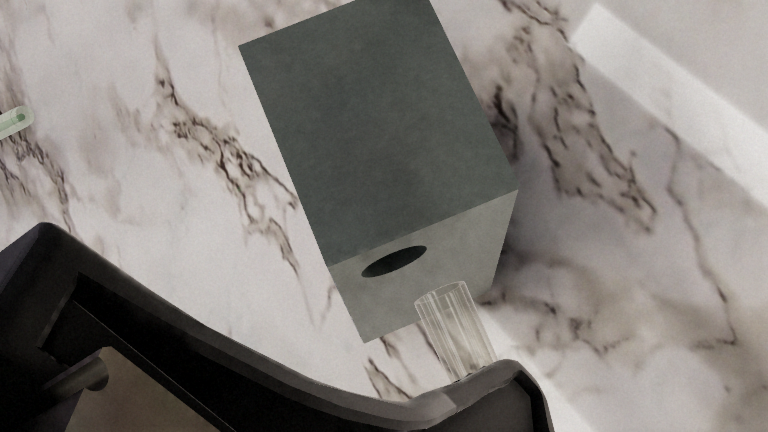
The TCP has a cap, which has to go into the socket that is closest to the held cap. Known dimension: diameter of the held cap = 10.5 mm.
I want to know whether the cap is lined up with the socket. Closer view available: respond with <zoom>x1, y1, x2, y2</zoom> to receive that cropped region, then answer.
<zoom>300, 180, 510, 390</zoom>
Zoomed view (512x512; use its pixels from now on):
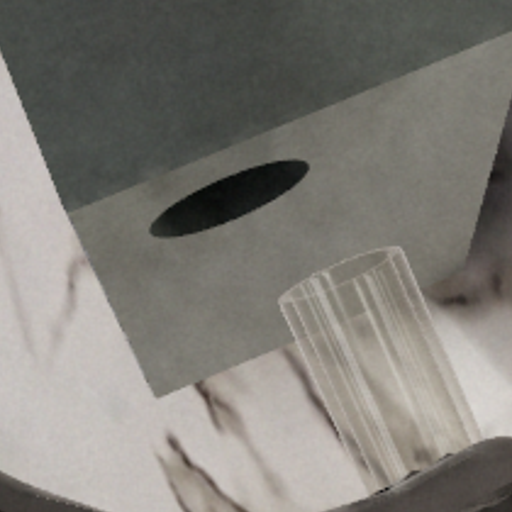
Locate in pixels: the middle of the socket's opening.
(229, 199)
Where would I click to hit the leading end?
(339, 274)
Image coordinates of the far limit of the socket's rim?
(238, 217)
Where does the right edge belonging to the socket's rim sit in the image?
(309, 165)
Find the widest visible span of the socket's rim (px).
173 px
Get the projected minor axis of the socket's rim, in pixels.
42 px
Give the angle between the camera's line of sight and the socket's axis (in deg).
76°
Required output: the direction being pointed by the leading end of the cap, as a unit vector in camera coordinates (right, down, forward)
[-0.39, -0.88, 0.27]
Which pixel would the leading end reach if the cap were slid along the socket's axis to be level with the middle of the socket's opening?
(294, 171)
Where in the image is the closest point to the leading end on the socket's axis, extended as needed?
(273, 303)
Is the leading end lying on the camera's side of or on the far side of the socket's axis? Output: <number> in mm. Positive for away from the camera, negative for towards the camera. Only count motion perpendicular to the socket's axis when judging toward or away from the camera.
-0.1
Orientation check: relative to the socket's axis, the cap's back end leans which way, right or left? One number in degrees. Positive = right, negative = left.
0
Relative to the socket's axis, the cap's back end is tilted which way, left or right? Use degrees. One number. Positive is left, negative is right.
0
